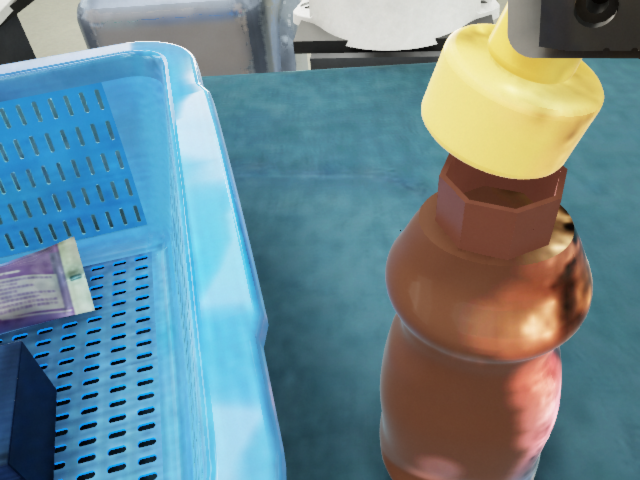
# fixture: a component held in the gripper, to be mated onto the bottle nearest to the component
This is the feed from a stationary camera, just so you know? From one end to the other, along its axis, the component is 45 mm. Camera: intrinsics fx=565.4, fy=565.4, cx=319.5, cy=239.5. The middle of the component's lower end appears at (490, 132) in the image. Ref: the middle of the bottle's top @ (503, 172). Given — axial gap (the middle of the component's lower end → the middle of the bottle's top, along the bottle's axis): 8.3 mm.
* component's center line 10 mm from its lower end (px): (509, 95)
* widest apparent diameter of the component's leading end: 152 px
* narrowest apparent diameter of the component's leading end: 78 px
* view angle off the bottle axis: 54°
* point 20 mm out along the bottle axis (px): (517, 96)
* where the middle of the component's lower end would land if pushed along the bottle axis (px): (486, 161)

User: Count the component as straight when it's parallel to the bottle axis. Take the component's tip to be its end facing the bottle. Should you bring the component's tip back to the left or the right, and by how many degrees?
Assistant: The right, 17°

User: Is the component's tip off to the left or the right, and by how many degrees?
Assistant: The left, 17°

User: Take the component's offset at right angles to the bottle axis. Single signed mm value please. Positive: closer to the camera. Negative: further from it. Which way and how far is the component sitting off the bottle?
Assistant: -3.7

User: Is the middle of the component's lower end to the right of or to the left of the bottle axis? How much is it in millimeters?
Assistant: 4.3 mm left
